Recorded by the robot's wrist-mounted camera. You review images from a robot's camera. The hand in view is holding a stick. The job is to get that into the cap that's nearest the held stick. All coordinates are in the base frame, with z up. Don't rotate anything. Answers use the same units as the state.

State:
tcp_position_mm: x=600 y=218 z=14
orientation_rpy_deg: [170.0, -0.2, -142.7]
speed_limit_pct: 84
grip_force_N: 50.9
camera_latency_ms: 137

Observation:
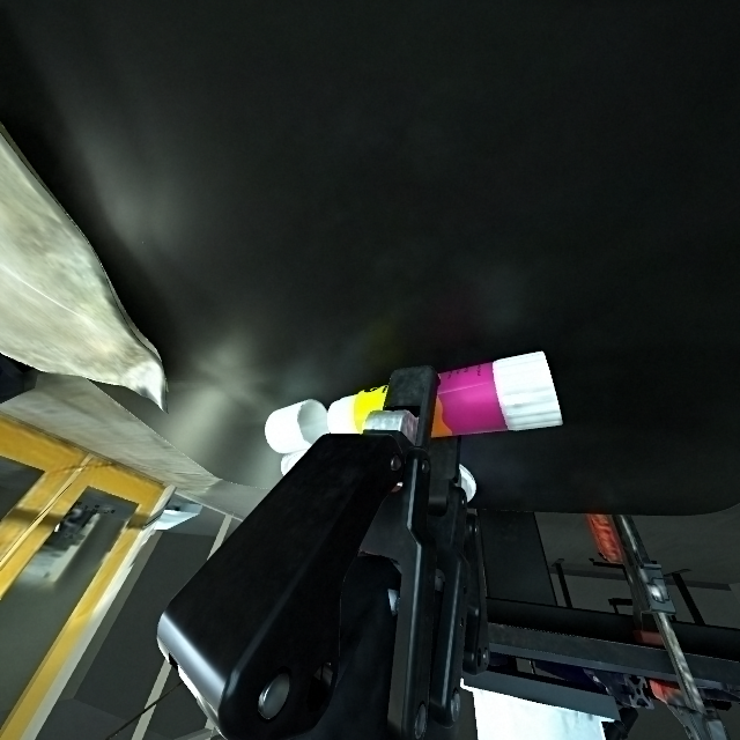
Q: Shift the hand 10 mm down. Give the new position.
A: x=600 y=218 z=4

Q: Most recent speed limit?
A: 84%
